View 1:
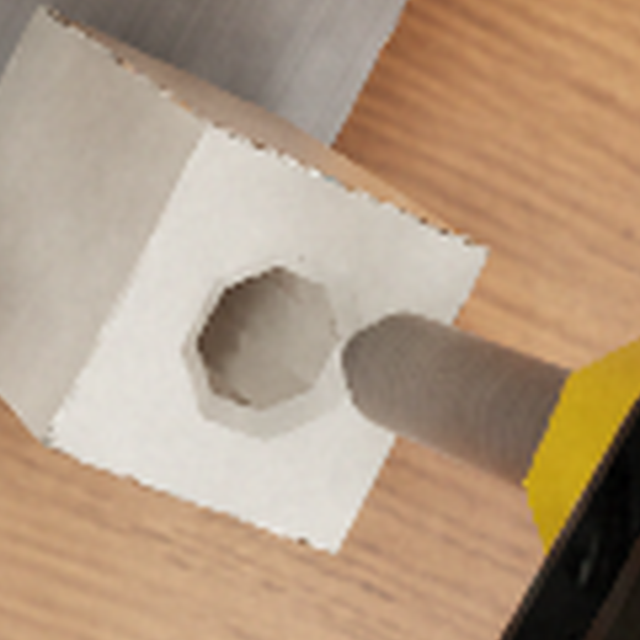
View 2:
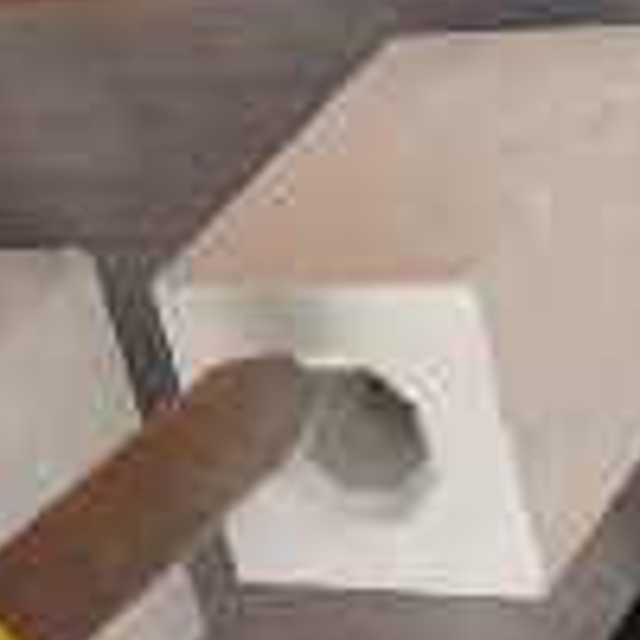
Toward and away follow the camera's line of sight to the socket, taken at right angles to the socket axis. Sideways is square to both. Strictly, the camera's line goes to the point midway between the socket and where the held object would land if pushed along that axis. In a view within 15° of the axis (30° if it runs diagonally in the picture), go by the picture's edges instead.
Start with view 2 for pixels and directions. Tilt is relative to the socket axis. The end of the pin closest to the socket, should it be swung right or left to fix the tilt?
It should be swung left.

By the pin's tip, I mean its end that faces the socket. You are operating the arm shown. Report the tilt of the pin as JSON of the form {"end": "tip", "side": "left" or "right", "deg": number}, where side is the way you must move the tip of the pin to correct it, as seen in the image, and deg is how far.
{"end": "tip", "side": "left", "deg": 6}

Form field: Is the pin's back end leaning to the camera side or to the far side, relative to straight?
The back end leans 6° to the far side.

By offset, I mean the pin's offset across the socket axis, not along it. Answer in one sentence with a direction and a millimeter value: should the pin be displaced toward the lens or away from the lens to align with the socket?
It should be displaced 2 mm away from the lens.

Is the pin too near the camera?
Yes

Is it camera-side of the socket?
Yes.

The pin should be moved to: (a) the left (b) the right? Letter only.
b
